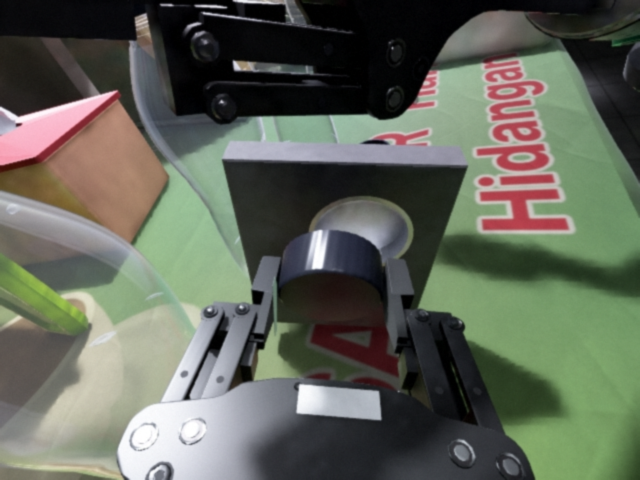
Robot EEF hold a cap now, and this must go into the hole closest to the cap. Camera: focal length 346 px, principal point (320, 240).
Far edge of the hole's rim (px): (359, 267)
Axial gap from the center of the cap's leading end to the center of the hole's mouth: 26.0 mm
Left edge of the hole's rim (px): (313, 237)

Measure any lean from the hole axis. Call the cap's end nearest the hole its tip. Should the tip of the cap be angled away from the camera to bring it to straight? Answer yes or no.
yes
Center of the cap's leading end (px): (332, 260)
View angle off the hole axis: 45°
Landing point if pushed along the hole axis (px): (333, 218)

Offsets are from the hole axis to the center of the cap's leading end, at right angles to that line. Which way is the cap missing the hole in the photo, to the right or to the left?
It's missing it to the left.
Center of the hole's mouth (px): (360, 237)

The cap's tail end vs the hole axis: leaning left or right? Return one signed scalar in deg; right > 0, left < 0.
-1
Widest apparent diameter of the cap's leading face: 98 px
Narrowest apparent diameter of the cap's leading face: 56 px

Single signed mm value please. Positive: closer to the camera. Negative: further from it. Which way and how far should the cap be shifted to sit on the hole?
-12.2

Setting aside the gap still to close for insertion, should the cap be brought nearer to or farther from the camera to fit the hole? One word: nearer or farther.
farther
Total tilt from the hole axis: 7°
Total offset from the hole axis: 17.5 mm
